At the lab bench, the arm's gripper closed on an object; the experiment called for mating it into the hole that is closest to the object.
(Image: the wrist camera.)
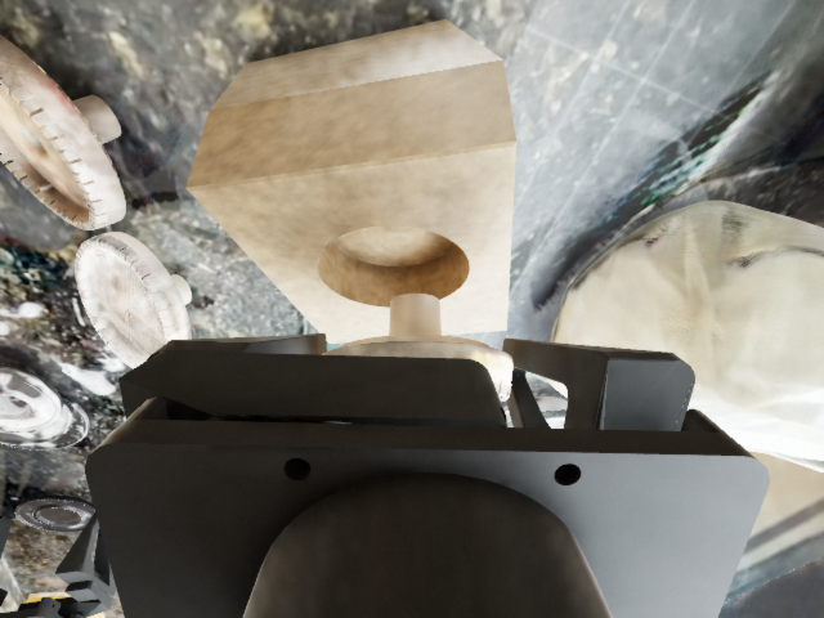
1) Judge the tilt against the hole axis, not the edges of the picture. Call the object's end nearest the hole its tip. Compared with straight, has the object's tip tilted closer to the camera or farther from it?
Closer to the camera.
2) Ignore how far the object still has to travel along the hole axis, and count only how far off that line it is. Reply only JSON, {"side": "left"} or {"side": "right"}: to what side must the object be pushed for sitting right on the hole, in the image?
{"side": "left"}
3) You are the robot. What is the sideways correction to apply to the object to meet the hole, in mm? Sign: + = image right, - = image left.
-8.5 mm
